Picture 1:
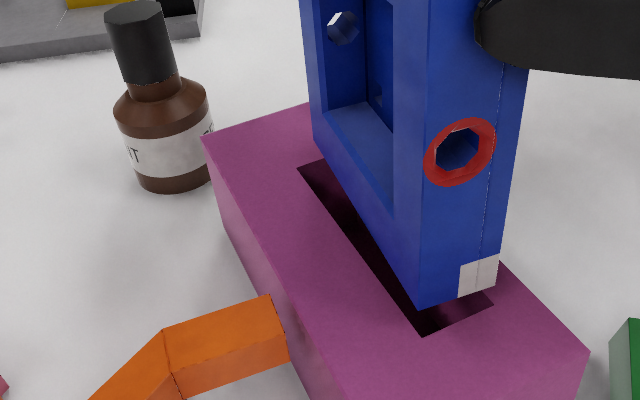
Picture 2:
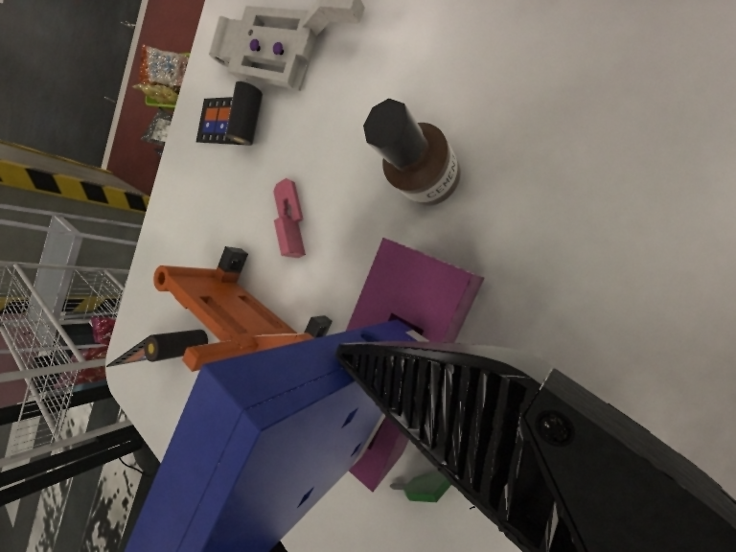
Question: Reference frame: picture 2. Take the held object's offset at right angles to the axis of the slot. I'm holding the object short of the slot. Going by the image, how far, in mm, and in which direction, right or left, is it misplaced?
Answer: 2.9 mm, right
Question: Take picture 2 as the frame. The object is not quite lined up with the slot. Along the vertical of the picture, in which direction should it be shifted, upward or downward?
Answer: Upward
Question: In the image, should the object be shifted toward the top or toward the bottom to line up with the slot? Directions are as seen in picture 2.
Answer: Toward the top
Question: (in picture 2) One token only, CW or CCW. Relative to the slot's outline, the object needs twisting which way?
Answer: CCW
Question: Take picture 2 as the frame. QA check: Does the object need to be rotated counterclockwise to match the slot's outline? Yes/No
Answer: Yes
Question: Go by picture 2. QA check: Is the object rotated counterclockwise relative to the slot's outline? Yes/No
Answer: No
